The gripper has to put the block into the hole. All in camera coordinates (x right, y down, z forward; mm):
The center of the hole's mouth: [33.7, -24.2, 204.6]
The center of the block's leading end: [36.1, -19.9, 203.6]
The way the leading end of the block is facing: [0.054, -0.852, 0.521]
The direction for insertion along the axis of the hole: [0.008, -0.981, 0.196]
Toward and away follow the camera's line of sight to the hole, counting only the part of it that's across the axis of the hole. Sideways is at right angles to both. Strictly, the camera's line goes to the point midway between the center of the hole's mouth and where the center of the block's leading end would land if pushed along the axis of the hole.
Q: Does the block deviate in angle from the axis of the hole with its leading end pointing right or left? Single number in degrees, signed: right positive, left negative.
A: -1
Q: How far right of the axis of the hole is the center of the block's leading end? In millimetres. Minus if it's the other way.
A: +2.4
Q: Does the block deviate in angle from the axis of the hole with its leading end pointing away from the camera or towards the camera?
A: Away
